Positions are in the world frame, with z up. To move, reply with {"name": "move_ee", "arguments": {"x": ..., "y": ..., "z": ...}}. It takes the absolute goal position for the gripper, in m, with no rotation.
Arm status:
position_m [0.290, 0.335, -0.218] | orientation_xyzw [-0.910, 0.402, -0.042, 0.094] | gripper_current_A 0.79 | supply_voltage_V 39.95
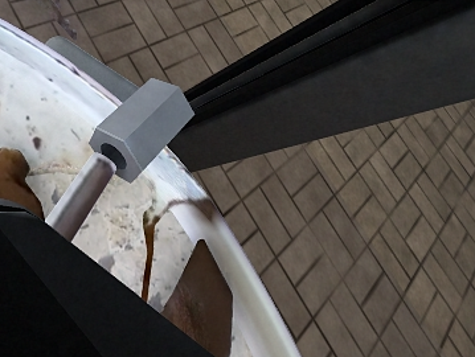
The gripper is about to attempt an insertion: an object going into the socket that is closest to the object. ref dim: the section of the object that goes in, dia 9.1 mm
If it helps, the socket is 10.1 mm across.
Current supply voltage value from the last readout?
39.95 V
